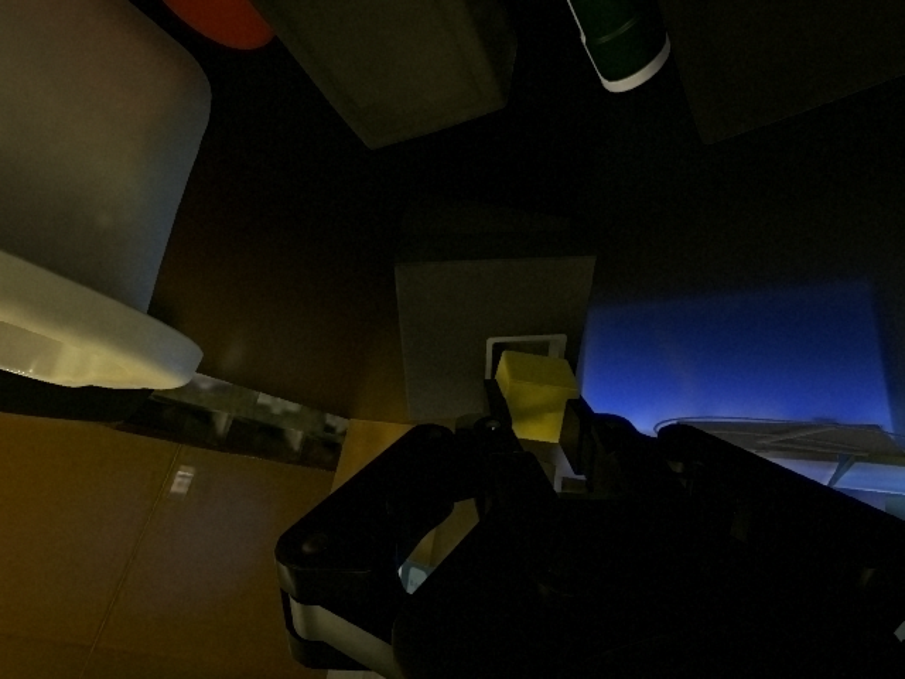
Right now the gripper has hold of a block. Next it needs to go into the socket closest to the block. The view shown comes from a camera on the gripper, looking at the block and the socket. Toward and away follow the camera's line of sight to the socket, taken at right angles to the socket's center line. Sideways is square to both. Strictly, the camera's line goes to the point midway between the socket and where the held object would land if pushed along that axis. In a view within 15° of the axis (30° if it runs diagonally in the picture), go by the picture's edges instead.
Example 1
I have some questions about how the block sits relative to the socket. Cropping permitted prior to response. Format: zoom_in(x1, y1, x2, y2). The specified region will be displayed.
zoom_in(440, 300, 590, 450)
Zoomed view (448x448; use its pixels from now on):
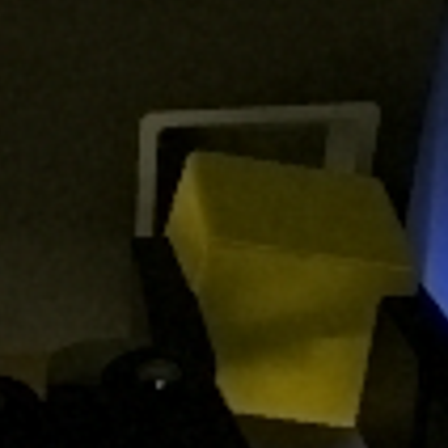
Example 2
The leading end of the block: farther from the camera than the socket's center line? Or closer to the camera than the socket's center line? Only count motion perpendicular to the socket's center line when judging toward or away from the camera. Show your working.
Leading end at [259, 239], socket at [252, 204]
Gap along the axis ≈ 4.5 mm
Pushed straight in, it lands at [252, 220]
Its miss has a component of 15.3 px farther from the camera
Scale that way ≈ 5.42 px/mm
Offset = 15.3 / 5.42 = 2.8 mm
Final answer: farther
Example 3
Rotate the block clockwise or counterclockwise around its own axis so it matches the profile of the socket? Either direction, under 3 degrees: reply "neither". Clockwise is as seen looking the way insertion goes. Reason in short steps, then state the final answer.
Across its leading end, its midline runs from [164, 225] to [352, 253]
Matched to the socket, that would run from [161, 240] to [357, 237]
So it's rolled about 11° clockwise
Final answer: counterclockwise
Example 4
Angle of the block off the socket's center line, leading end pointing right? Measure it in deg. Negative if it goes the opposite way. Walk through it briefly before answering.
Leading end at [259, 239]
20 mm back along its center line: [284, 332]
If it were straight, that would be at [293, 333]
The difference has a component of 7.8 px left
At about 7.83 px/mm, that's 7.8 / 7.83 = 1.0 mm
Its back end leans asin(1.0 / 20) = 3° that way, so its leading end points right
Final answer: 3
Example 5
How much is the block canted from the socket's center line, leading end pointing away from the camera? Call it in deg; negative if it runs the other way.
2
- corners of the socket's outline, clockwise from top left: [157, 127], [362, 117], [338, 275], [150, 285]
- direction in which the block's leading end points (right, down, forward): [-0.01, -0.51, 0.86]
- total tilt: 3 degrees
